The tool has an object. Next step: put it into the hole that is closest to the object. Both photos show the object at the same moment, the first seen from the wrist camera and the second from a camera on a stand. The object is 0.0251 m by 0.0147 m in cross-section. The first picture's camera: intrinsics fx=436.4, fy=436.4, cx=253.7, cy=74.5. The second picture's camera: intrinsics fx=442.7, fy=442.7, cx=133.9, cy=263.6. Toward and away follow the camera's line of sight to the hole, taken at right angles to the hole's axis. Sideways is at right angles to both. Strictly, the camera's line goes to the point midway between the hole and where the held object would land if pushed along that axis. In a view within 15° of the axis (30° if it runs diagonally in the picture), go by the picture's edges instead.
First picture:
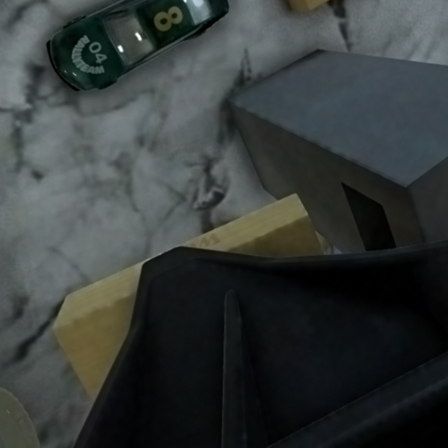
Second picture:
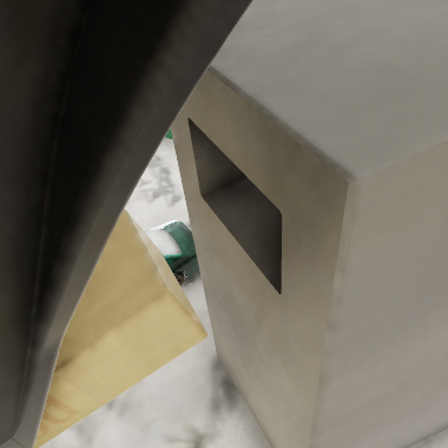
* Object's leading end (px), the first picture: (316, 238)
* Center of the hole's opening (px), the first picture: (374, 232)
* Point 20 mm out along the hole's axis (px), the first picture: (319, 274)
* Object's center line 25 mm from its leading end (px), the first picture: (238, 274)
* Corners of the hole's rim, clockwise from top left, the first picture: (340, 181), (382, 205), (409, 287), (367, 255)
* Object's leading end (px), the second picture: (164, 267)
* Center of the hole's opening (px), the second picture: (232, 202)
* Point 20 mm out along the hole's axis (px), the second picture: (118, 252)
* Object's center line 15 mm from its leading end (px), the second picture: (97, 314)
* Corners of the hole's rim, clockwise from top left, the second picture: (187, 115), (282, 212), (281, 296), (200, 195)
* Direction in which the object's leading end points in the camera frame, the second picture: [0.81, -0.57, -0.15]
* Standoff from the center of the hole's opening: 13 mm
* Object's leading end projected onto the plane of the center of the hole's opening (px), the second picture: (231, 237)
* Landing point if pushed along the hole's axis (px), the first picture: (350, 213)
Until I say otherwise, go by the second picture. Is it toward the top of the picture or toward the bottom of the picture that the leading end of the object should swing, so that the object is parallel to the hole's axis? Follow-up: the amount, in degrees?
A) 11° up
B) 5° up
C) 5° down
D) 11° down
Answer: D
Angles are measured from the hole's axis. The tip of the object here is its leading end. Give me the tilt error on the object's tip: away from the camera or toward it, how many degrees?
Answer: Toward the camera, 12°
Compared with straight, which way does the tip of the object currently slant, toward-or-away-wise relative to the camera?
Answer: Toward the camera
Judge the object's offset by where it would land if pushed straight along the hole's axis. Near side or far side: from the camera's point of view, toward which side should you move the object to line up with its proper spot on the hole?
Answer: Near side
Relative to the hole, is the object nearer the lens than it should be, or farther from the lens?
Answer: Farther
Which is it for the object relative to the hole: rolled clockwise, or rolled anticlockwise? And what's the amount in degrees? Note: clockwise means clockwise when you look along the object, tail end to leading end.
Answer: 6° anticlockwise
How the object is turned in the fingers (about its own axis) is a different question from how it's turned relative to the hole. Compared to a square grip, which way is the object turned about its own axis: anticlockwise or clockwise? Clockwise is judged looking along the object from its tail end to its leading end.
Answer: Anticlockwise
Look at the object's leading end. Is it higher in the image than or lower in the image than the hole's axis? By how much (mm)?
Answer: 5 mm lower
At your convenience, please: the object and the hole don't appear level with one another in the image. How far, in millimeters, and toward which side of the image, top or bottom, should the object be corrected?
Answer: Toward the top, 5 mm
